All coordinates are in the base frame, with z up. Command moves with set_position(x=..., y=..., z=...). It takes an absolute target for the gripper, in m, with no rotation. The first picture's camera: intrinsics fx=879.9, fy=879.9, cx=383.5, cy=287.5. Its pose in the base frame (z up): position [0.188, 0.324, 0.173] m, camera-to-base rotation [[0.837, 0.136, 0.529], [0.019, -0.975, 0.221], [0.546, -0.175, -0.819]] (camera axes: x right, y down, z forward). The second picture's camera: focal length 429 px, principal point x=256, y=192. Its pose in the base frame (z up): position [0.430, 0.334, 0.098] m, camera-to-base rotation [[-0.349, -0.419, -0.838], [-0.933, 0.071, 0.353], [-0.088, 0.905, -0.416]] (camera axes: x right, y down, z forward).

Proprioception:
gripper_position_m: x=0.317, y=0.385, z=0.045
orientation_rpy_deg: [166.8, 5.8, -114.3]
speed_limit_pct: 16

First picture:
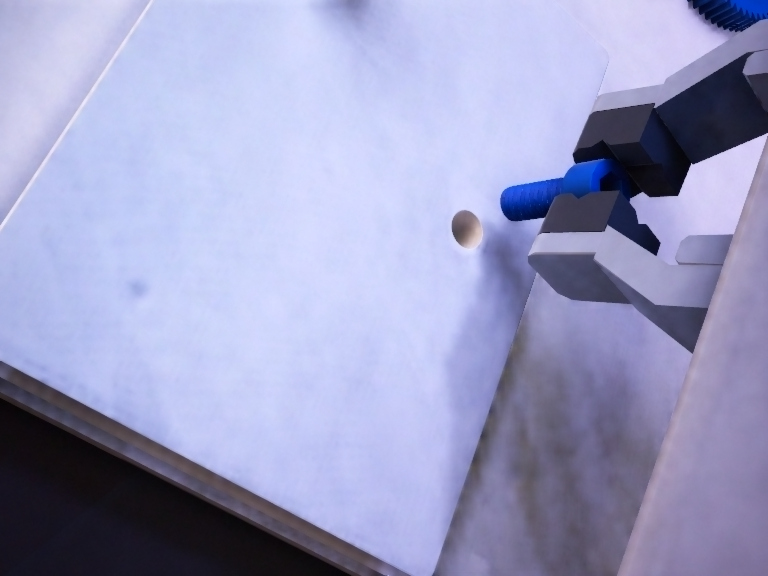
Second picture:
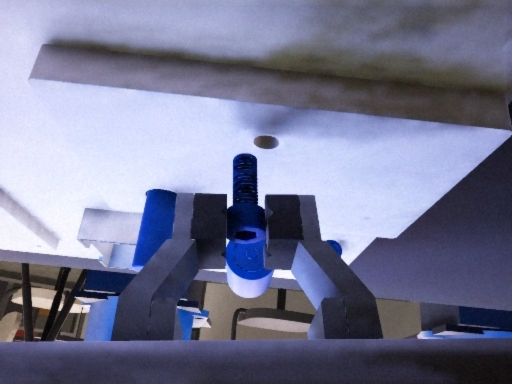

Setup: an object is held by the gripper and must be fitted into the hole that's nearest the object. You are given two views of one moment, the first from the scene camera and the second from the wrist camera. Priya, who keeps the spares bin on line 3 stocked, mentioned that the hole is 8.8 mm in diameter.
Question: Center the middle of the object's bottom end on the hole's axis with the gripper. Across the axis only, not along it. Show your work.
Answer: Now at x=0.317, y=0.385, z=0.045
Move by x=-0.006, y=-0.005, z=0.000
x: 0.317 - 0.006 = 0.311
y: 0.385 - 0.005 = 0.380
z: 0.045 + 0.000 = 0.045
So: set_position(x=0.311, y=0.380, z=0.045)
